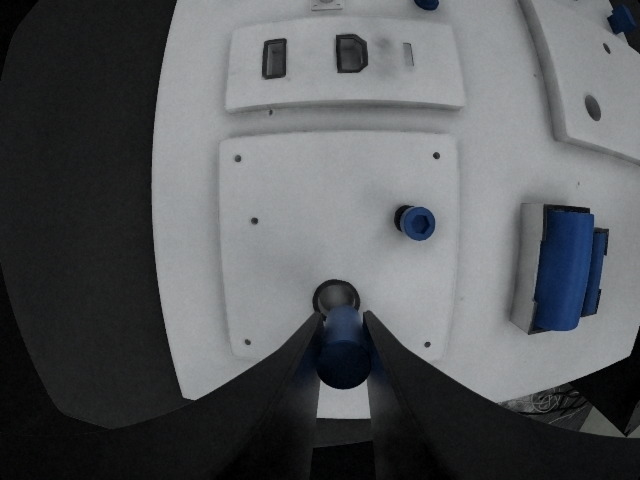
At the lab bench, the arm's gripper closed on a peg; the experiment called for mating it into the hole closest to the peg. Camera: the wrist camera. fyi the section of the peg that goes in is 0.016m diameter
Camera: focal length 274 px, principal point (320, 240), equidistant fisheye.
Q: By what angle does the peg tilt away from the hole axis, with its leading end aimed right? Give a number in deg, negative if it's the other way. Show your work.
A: Leading end at (343, 321)
30 mm back along its center line: (342, 342)
If it were straight, that would be at (343, 354)
The difference has a component of 1.1 px left
At about 2.84 px/mm, that's 1.1 / 2.84 = 0.4 mm
Its tail end leans asin(0.4 / 30) = 1° that way, so its leading end points right
Answer: 1
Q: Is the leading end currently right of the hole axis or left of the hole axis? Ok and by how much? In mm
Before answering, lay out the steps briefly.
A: Leading end at (343, 321), hole at (336, 302)
Gap along the axis ≈ 2.8 mm
Pushed straight in, it lands at (343, 319)
Its miss has a component of 8.0 px right
Scale that way ≈ 2.17 px/mm
Offset = 8.0 / 2.17 = 3.7 mm
Answer: Right, 3.7 mm
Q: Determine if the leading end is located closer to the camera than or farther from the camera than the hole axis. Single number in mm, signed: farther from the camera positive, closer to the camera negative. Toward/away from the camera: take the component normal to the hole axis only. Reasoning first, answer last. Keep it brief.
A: Leading end at (343, 321), hole at (336, 302)
Gap along the axis ≈ 2.8 mm
Pushed straight in, it lands at (343, 319)
Its miss has a component of 16.2 px farther from the camera
Scale that way ≈ 1.99 px/mm
Offset = 16.2 / 1.99 = 8.1 mm
Answer: 8.1
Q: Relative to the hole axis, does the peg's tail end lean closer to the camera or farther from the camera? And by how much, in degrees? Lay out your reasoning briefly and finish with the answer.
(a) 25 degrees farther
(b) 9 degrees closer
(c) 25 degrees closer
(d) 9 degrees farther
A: Leading end at (343, 321)
30 mm back along its center line: (342, 342)
If it were straight, that would be at (343, 354)
The difference has a component of 11.4 px closer to the camera
At about 2.41 px/mm, that's 11.4 / 2.41 = 4.7 mm
Its tail end leans asin(4.7 / 30) = 9° that way, so its leading end points farther from the camera
Answer: b
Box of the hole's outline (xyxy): [317, 284, 355, 319]
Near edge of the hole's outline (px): (337, 284)
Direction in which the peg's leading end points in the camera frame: [0.09, 0.04, 0.99]
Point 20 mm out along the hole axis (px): (334, 320)
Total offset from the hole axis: 8.9 mm
